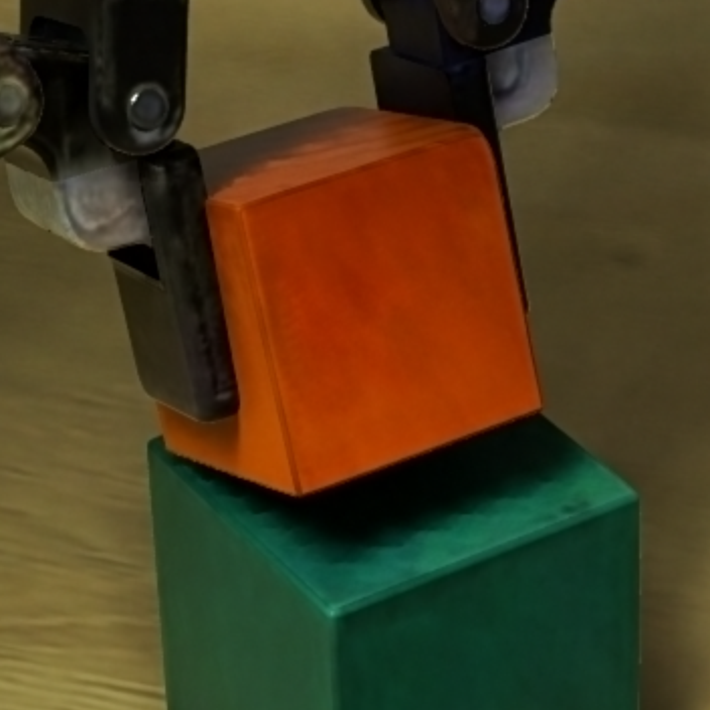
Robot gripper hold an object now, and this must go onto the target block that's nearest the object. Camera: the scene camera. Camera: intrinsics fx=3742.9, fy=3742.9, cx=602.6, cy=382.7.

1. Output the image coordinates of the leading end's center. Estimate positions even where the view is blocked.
[353, 431]
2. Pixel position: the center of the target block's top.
[390, 463]
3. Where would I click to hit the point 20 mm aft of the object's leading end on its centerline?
[323, 292]
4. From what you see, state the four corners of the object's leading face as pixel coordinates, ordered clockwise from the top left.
[164, 452], [402, 368], [546, 410], [298, 501]
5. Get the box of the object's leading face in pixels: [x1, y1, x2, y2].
[164, 368, 546, 501]
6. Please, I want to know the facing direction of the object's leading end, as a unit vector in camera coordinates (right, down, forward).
[0.18, 0.94, 0.28]
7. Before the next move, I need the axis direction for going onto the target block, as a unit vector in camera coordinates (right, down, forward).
[-0.01, 0.84, 0.55]
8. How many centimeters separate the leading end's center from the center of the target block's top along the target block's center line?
0.76 cm
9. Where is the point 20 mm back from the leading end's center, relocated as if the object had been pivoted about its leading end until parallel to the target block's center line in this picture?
[348, 306]
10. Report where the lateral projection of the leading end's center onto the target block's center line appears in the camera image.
[389, 417]
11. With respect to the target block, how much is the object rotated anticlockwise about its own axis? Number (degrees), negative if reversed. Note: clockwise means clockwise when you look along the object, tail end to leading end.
0
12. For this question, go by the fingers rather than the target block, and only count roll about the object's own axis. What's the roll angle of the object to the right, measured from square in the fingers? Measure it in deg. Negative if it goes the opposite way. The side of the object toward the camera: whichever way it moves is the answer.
1
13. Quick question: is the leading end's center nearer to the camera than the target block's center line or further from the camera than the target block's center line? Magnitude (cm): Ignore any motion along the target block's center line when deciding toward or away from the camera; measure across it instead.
Nearer, 0.32 cm
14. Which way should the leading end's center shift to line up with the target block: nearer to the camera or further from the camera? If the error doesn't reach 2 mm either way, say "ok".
Further
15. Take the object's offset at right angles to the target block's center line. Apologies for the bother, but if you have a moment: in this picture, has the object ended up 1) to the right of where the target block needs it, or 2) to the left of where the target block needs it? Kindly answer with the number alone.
2
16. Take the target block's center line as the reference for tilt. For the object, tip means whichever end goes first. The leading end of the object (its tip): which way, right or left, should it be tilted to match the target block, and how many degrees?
Left, 9°
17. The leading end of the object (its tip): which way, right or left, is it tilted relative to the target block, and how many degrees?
Right, 9°
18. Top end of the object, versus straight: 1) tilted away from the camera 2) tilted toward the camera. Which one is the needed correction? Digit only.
2
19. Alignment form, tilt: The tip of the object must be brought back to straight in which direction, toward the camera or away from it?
The tip must be brought back 17° away from the camera.
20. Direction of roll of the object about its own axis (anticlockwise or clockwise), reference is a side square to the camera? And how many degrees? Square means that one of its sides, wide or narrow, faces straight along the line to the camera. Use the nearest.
Anticlockwise, 26°
